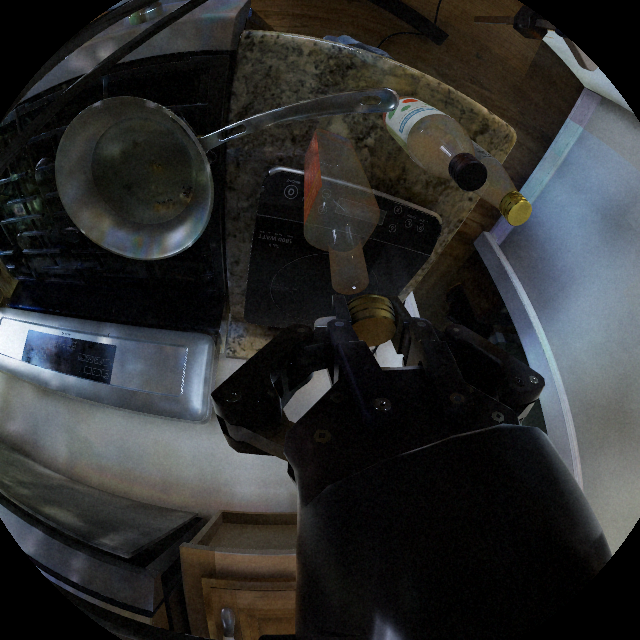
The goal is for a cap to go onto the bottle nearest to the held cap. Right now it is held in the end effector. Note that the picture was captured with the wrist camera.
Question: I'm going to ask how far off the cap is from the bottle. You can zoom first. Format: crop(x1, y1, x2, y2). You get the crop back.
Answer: crop(300, 230, 420, 350)
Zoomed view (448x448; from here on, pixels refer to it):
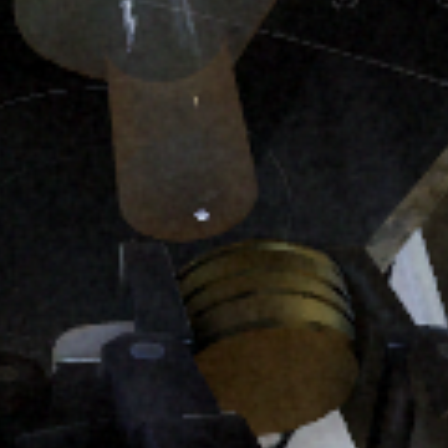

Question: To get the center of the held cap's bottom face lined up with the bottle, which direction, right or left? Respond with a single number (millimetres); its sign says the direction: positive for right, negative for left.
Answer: -8

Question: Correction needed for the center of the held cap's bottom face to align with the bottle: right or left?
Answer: Left

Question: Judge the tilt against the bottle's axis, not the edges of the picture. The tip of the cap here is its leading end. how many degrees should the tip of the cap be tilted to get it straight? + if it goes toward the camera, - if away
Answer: +6°

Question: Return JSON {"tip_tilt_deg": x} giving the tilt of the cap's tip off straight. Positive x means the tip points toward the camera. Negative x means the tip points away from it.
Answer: {"tip_tilt_deg": -6}

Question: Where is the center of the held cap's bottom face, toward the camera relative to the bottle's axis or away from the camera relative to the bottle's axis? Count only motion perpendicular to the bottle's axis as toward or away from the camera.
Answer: Away

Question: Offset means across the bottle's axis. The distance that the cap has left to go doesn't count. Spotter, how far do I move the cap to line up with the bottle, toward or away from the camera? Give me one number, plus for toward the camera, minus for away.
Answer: +2 mm

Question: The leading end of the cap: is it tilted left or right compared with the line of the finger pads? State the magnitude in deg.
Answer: 0 deg
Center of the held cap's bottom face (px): (253, 303)
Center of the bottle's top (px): (188, 198)
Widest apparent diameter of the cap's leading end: 187 px
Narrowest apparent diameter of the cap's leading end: 118 px
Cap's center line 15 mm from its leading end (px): (265, 377)
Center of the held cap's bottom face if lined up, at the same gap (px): (203, 303)
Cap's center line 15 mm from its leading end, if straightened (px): (266, 382)
